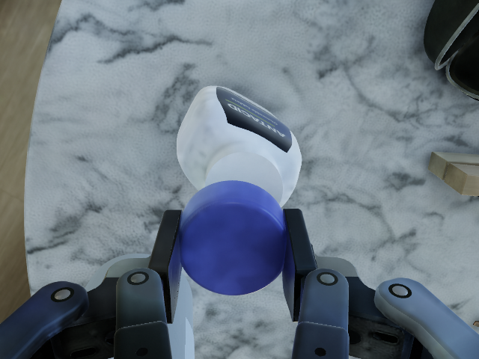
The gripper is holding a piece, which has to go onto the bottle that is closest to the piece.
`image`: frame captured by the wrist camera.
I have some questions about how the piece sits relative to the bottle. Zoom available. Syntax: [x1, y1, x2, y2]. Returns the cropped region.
[110, 130, 290, 310]
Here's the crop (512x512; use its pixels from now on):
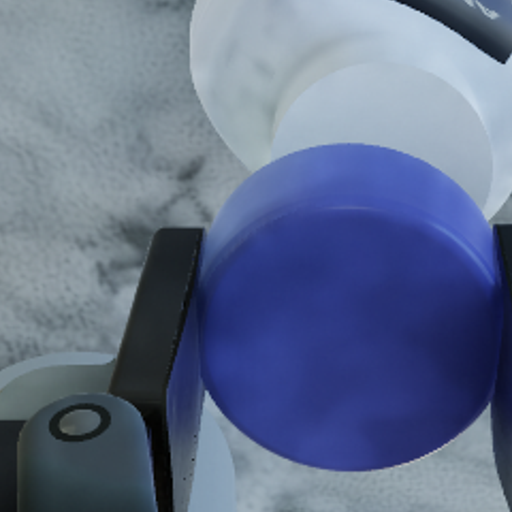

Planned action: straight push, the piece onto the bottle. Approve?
No. Swing the piece's back end 4 degrees towards the camera, pivoting on its leading end. Move the piece 5.4 mm right and 1.2 mm towards the camera. Then push it straight on.
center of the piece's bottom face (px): (351, 281)
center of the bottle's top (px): (380, 171)
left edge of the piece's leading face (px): (199, 291)
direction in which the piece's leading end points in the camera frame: [-0.01, -0.40, 0.92]
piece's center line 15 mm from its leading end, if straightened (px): (354, 337)
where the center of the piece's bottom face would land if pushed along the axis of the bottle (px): (346, 182)
